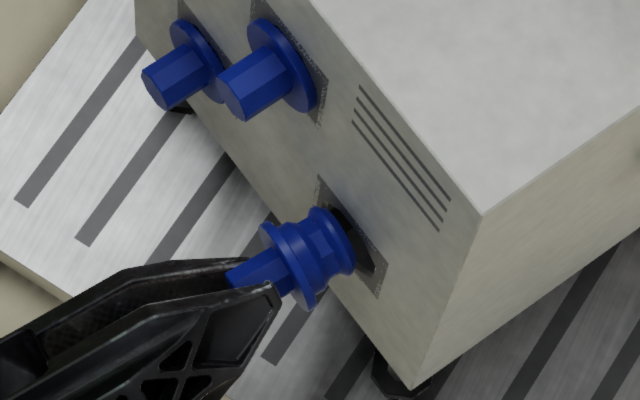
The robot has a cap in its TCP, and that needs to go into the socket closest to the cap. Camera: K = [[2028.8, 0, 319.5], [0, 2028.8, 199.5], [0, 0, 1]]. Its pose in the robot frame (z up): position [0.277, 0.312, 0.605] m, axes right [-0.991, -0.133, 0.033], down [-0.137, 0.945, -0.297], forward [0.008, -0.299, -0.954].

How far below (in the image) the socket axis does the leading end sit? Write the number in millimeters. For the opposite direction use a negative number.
-1.7

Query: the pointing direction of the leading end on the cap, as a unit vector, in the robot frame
[-0.78, -0.62, 0.01]

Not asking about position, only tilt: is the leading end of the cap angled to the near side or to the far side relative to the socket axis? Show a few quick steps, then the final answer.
Leading end at x=340, y=235
20 mm back along its center line: x=265, y=278
If it were straight, that would be at x=270, y=283
The difference has a component of 1.7 px to the far side
At about 0.95 px/mm, that's 1.7 / 0.95 = 1.8 mm
Its rear end leans asin(1.8 / 20) = 5° that way, so its leading end points to the near side
Answer: near side

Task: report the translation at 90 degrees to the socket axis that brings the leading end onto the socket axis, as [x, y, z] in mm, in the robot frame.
[0.4, 0.3, -8.5]

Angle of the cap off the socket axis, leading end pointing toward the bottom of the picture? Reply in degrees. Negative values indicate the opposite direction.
4

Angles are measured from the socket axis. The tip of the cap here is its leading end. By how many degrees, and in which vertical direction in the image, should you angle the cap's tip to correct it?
4° up

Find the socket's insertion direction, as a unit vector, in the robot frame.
[-0.72, -0.69, -0.06]

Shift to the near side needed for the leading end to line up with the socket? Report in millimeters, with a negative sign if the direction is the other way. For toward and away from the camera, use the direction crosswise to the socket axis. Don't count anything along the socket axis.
-8.4
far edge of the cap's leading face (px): x=335, y=239
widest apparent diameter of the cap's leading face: 74 px
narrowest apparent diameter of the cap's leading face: 13 px
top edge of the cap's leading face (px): x=322, y=203
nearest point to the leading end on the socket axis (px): x=337, y=247
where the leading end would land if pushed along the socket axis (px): x=352, y=228
